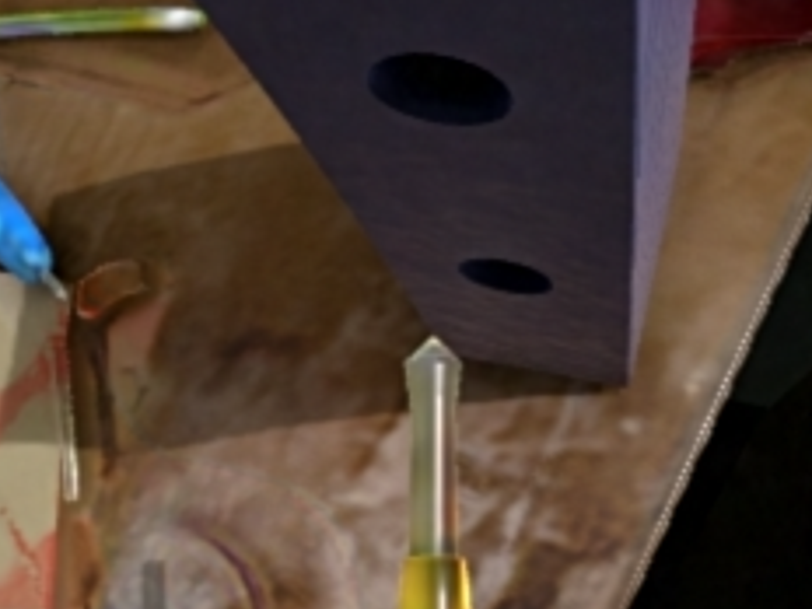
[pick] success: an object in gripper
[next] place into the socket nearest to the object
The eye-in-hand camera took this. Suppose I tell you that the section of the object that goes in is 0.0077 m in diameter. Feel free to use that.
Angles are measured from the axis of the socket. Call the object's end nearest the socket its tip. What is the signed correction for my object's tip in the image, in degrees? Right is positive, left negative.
12°
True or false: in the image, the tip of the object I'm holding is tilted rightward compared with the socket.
False
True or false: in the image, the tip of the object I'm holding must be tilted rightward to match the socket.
True
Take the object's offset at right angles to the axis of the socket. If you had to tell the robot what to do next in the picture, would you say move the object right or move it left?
I'd say move it left.
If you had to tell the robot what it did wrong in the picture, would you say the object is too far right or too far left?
I'd say it's too far right.
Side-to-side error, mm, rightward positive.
4 mm
